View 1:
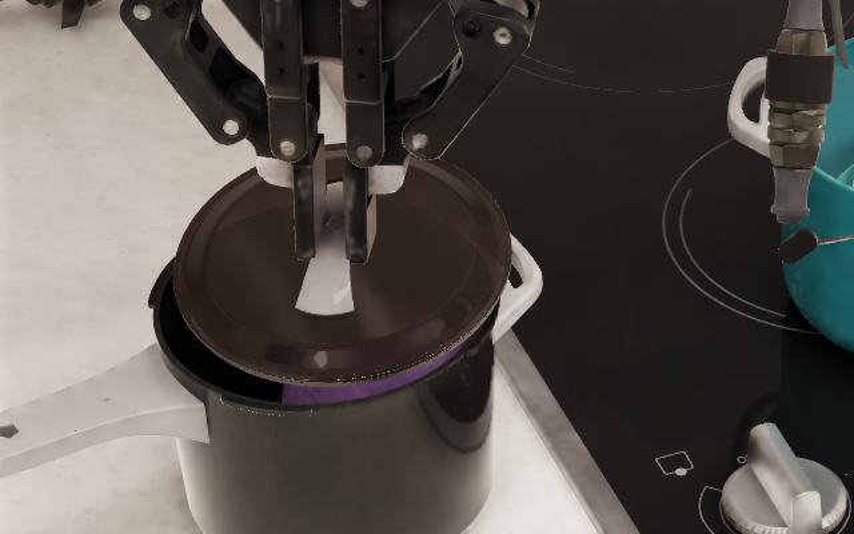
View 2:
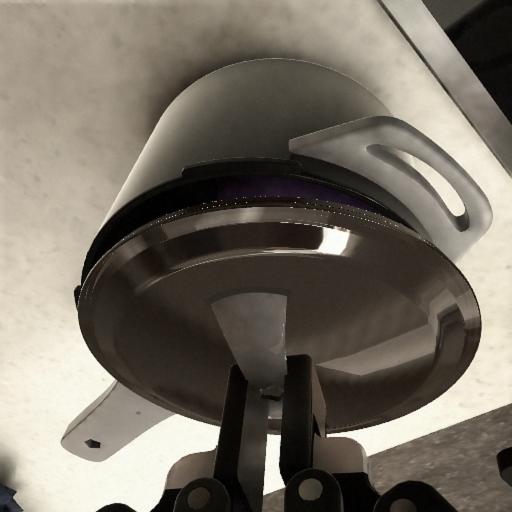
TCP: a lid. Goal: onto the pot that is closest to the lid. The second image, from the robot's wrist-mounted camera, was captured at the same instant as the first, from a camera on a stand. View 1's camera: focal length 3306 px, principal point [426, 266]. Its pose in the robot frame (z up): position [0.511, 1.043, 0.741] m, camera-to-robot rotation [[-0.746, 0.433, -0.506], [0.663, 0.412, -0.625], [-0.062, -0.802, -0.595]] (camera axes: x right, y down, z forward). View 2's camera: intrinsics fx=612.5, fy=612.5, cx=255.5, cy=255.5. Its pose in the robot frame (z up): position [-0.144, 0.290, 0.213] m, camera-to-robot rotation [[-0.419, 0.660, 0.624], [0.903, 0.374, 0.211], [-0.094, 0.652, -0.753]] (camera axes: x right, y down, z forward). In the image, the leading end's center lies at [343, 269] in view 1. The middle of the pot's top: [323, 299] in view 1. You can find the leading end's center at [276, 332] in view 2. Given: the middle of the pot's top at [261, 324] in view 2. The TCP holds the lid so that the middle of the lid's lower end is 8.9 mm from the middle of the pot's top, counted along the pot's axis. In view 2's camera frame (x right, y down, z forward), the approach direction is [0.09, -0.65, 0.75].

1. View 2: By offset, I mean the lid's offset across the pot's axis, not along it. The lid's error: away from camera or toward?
Toward the camera.
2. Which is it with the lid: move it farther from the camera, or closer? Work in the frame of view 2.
Move it farther from the camera, 7.1 mm.
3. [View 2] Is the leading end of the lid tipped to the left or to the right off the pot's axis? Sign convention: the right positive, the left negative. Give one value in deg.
-2
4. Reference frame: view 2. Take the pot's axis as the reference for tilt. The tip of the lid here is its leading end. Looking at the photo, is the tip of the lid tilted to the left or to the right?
To the left.
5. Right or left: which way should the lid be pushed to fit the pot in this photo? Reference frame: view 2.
It should be pushed to the left.
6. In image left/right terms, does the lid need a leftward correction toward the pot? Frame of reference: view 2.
Yes
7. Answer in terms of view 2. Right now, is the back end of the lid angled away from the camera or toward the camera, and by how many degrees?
Away from the camera, 7 degrees
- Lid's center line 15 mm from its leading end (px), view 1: [338, 236]
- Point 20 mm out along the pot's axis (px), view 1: [318, 250]
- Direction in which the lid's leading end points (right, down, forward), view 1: [0.08, 0.72, 0.69]
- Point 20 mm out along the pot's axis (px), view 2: [255, 376]
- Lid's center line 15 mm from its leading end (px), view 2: [274, 377]
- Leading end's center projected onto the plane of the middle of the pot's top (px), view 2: [278, 310]
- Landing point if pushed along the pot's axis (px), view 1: [345, 290]
